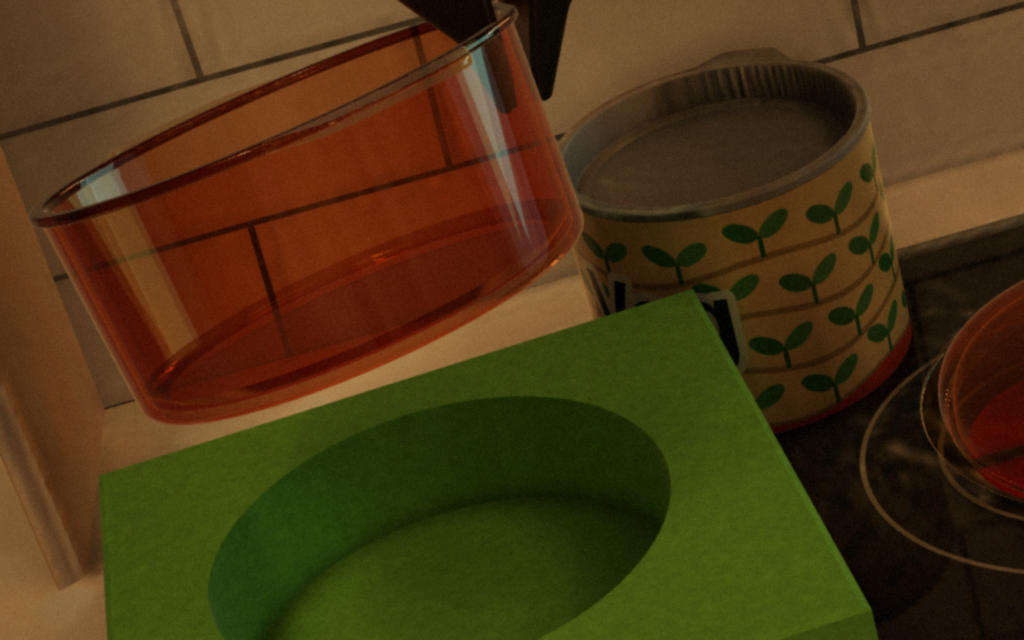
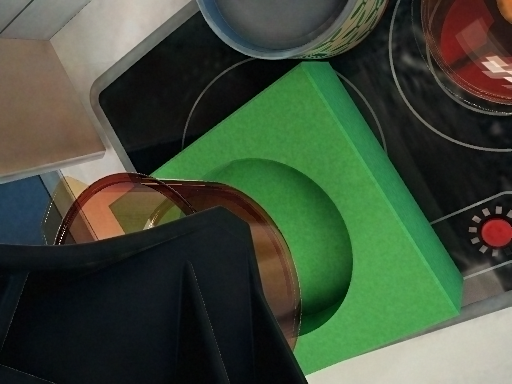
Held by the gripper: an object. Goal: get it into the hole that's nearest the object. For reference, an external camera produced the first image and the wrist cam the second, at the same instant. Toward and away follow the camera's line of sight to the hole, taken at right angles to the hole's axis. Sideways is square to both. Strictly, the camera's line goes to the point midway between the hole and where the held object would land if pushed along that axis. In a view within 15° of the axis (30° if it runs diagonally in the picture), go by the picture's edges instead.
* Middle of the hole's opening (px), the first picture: x=437, y=529
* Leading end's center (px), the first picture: x=366, y=320
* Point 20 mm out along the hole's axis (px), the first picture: x=406, y=434
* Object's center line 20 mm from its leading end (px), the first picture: x=318, y=211
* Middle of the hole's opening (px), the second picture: x=259, y=251
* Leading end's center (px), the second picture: x=211, y=289
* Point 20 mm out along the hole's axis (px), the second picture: x=239, y=267
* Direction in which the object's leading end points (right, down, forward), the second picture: [0.60, -0.03, 0.80]
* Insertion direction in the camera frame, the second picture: [0.40, -0.22, 0.89]
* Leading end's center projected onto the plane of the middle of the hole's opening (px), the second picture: x=258, y=251
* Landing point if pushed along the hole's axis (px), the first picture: x=434, y=529

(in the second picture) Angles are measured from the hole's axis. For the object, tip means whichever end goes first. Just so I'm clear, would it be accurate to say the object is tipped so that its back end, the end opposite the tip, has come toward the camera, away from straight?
No

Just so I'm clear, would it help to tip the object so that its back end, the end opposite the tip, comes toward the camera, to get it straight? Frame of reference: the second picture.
Yes

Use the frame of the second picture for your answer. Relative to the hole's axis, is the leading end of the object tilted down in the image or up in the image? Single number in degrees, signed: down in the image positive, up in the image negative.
16.7

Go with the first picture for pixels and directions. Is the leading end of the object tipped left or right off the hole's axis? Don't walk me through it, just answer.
Right

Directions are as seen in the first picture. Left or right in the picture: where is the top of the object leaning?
Left

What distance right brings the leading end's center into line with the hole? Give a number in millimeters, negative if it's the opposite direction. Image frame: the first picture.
0.4
